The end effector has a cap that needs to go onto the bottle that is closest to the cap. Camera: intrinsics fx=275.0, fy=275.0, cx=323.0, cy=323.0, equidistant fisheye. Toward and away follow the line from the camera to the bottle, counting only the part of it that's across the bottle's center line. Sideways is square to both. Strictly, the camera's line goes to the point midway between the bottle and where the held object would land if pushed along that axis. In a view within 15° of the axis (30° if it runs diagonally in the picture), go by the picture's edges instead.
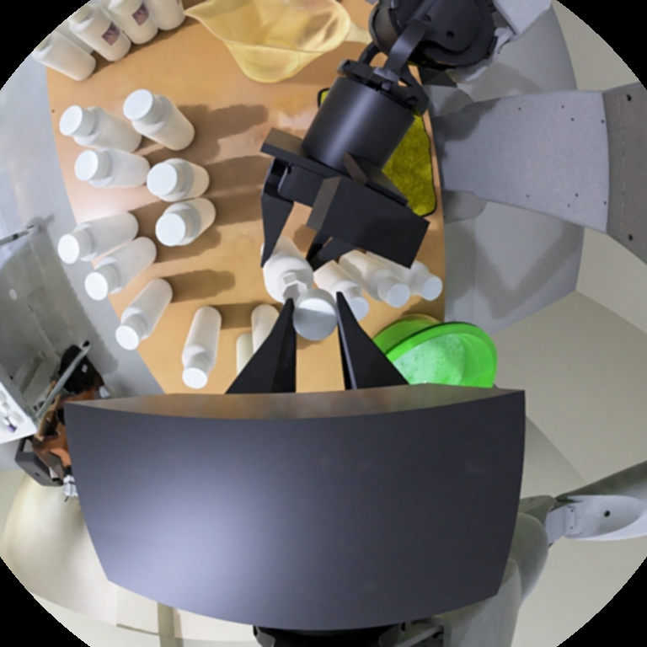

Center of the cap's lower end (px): (316, 307)
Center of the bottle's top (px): (296, 295)
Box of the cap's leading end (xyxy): [295, 287, 336, 326]
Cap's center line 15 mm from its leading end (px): (315, 315)
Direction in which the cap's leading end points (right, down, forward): [0.00, -0.37, 0.93]
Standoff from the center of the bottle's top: 9 mm
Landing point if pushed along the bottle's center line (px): (313, 301)
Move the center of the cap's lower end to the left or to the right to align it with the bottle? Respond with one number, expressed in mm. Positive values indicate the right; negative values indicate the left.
-8
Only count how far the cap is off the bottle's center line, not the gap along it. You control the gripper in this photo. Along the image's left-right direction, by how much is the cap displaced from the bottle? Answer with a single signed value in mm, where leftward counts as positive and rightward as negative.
-8 mm
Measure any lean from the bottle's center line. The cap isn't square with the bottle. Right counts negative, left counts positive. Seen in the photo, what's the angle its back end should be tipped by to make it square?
-11°
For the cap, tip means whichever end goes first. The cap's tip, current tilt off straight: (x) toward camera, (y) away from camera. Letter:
y
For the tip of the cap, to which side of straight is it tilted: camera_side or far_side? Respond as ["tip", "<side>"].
["tip", "far_side"]
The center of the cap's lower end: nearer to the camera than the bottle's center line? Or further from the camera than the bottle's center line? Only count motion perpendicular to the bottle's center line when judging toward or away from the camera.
Further
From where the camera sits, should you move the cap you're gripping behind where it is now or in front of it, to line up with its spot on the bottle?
In front
